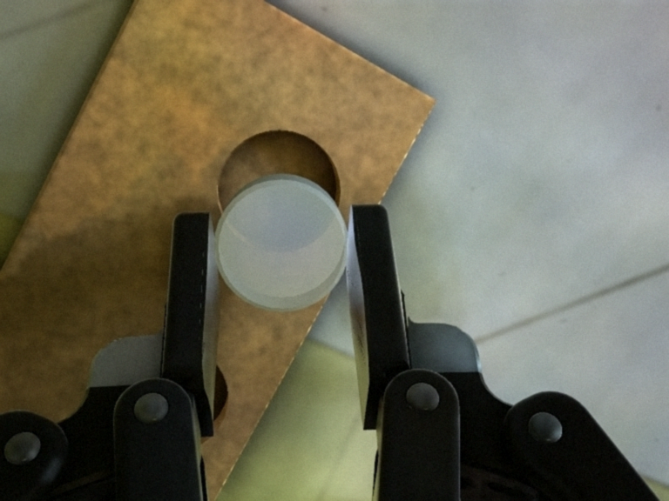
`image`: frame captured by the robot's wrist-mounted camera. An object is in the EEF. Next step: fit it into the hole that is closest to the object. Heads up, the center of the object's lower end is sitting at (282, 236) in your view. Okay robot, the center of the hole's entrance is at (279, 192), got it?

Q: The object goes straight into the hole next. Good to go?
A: No. Tilt the object's tail end 4° right, pivoting on its leading end. Shift the object 8.3 mm up in the image. Then guide it straight in.
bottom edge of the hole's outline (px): (280, 252)
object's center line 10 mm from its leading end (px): (281, 244)
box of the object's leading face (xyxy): [219, 174, 344, 296]
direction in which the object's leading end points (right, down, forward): [-0.06, -0.19, 0.98]
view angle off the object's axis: 10°
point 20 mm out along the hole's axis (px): (284, 205)
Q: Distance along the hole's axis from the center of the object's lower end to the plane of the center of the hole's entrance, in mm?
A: Hard to tell from nearly end-on: probably 7 to 26 mm. A look from the side would settle it.
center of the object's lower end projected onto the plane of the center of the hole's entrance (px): (279, 228)
